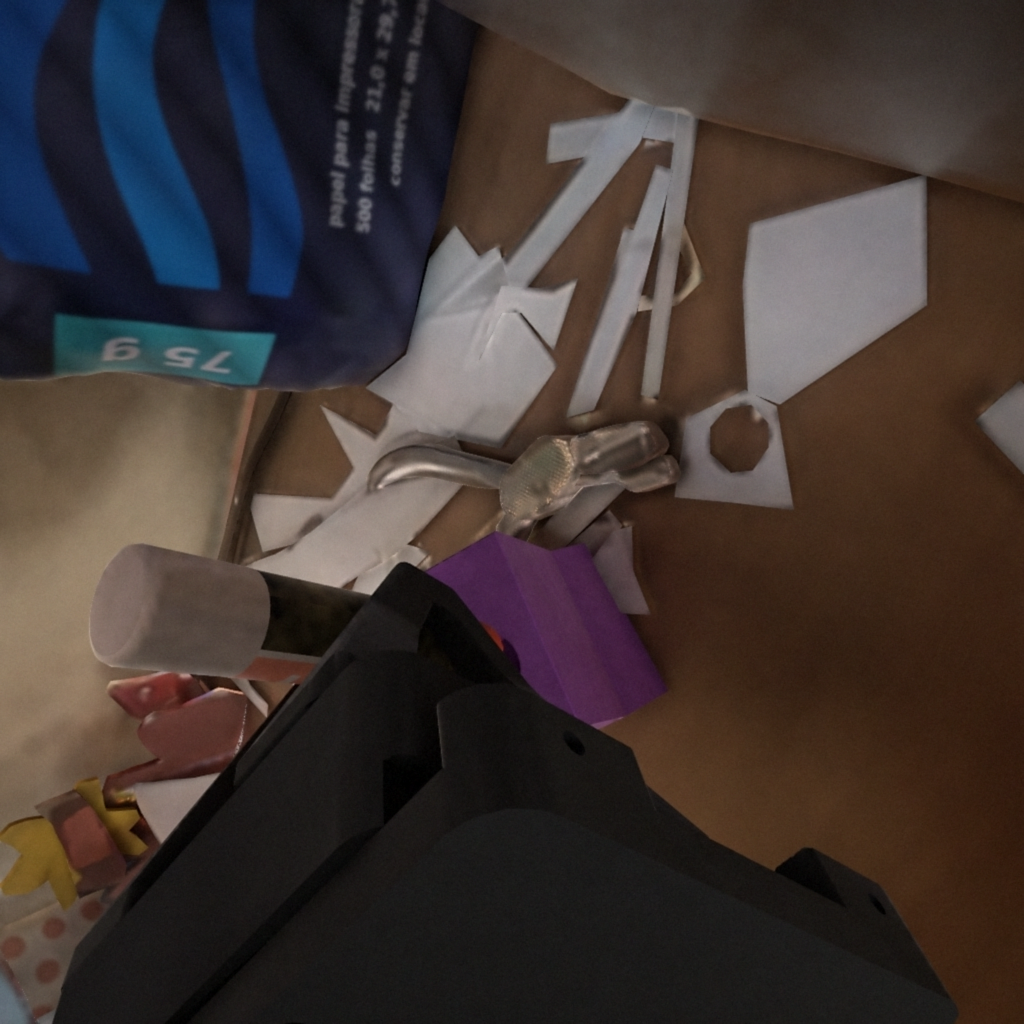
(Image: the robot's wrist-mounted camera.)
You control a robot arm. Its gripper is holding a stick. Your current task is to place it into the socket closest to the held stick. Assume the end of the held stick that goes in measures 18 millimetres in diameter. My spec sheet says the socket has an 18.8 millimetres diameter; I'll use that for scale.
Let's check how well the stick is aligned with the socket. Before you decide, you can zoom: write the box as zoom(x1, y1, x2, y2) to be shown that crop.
zoom(160, 470, 560, 870)
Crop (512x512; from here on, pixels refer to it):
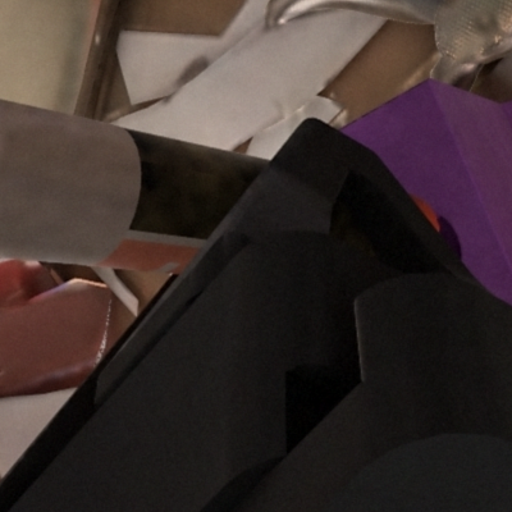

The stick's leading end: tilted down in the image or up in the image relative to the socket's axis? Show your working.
Leading end at (405, 242)
50 mm back along its center line: (173, 205)
If it were straight, that would be at (241, 240)
The difference has a component of 37.3 px up in the image
At about 7.53 px/mm, that's 37.3 / 7.53 = 5.0 mm
Its rear end leans asin(5.0 / 50) = 6° that way, so its leading end points down in the image
=> Down

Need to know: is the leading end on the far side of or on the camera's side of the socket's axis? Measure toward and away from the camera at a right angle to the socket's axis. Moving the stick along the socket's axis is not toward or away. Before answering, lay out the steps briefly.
Leading end at (405, 242), socket at (415, 257)
Gap along the axis ≈ 13.9 mm
Pushed straight in, it lands at (437, 242)
Its miss has a component of 21.3 px towards the camera
Scale that way ≈ 4.83 px/mm
Offset = 21.3 / 4.83 = 4.4 mm
=> Camera's side

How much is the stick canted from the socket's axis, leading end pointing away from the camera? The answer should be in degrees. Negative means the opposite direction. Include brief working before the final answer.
If it were straight, the stick would be seen about 25° from end-on
It's seen about 41° from end-on
Its rear end leans 41 - 25 = 16° away from the camera, so its leading end points towards the camera
=> -16

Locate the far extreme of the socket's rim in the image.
(371, 257)

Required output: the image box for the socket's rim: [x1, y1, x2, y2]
[371, 207, 461, 307]

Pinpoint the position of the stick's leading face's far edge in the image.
(369, 243)

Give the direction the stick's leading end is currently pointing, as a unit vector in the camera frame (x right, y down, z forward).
[0.61, 0.24, 0.76]
